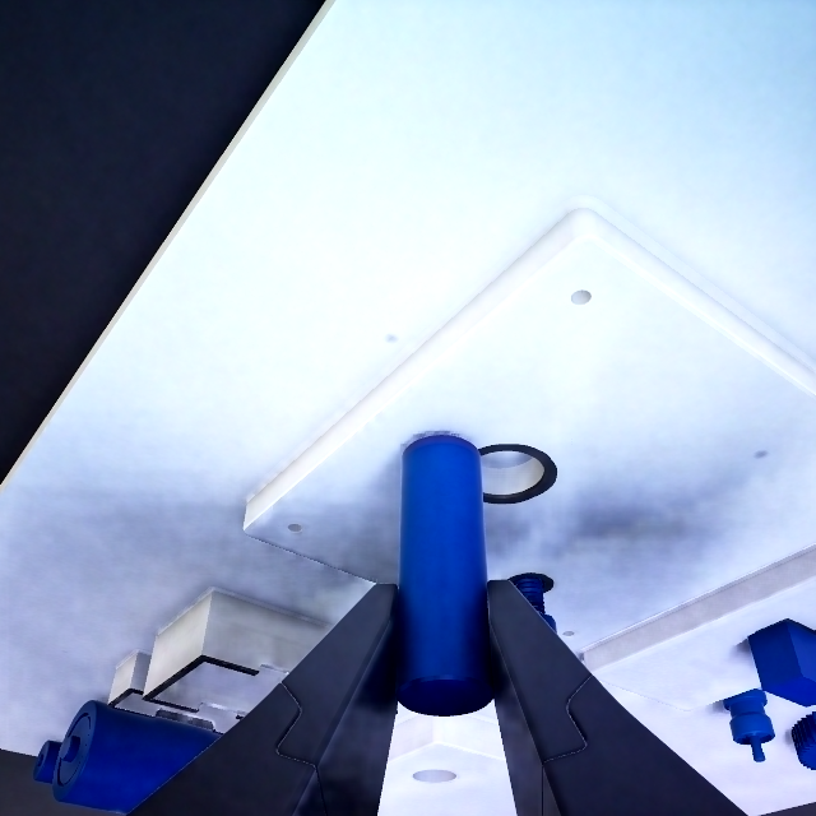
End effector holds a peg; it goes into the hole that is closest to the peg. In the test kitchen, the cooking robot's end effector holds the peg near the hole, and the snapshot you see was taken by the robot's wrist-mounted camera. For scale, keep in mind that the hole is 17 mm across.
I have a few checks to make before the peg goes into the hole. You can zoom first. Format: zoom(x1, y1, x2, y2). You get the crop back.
zoom(200, 290, 610, 700)
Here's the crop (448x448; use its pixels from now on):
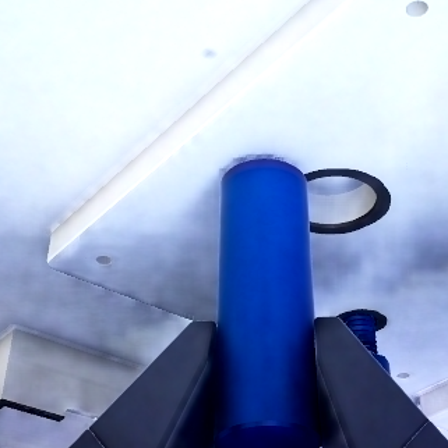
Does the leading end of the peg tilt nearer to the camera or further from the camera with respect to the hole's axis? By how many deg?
further, 1 deg
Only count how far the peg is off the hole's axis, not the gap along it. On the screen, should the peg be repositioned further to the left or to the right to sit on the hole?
It should be repositioned further to the right.
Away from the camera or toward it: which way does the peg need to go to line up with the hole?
away
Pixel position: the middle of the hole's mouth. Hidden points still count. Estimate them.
(332, 203)
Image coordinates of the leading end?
(263, 184)
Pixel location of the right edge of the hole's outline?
(377, 200)
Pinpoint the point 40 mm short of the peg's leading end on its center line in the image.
(268, 387)
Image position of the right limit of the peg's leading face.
(307, 182)
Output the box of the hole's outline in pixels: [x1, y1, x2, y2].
[288, 176, 376, 227]
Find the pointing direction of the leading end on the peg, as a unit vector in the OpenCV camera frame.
[0.01, -0.75, 0.66]
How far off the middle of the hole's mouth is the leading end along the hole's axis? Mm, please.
2.5 mm
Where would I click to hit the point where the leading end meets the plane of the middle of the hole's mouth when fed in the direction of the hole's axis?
(263, 173)
